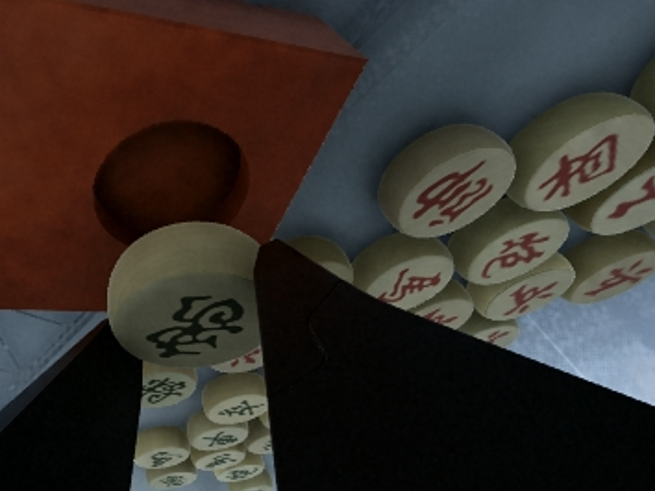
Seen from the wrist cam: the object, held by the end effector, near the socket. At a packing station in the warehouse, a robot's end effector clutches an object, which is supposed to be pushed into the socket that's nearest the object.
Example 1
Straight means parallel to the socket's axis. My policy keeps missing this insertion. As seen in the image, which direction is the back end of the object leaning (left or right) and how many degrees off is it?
Left, 6 degrees

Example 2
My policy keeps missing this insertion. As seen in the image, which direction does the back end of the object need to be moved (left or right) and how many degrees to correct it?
Right, 6 degrees

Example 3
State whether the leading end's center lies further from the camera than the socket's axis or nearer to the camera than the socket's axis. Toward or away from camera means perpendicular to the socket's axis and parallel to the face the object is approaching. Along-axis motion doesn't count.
Further

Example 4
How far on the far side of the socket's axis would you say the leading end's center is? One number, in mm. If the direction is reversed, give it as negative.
9.5
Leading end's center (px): [190, 278]
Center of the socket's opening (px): [171, 195]
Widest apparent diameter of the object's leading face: 158 px
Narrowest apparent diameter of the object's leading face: 104 px
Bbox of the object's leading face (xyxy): [111, 218, 269, 323]
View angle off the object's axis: 49°
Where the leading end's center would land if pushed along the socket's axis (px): [176, 225]
